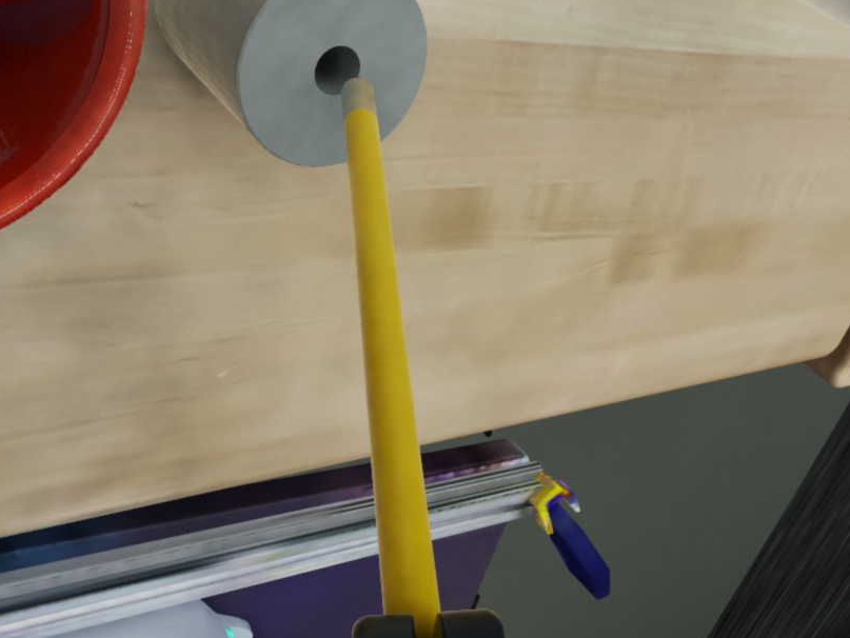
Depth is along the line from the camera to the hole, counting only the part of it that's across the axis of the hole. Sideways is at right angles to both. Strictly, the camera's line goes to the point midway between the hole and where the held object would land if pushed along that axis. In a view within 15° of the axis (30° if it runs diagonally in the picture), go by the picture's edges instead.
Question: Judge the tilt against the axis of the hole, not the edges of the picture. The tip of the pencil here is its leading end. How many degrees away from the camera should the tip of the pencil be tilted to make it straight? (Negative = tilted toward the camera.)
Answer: -16°
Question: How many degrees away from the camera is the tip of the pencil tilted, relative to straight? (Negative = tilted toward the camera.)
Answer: 16°
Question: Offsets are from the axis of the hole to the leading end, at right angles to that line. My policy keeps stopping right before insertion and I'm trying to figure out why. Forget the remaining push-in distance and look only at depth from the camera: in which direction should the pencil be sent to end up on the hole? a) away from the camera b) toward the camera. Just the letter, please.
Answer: a
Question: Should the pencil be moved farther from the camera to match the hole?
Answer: Yes
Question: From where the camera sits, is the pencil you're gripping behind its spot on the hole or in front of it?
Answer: In front
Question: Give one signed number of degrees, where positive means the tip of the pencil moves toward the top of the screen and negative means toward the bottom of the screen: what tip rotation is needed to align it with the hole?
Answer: -20
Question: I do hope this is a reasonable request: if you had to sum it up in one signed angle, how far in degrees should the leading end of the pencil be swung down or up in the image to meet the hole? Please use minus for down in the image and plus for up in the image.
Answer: -20°
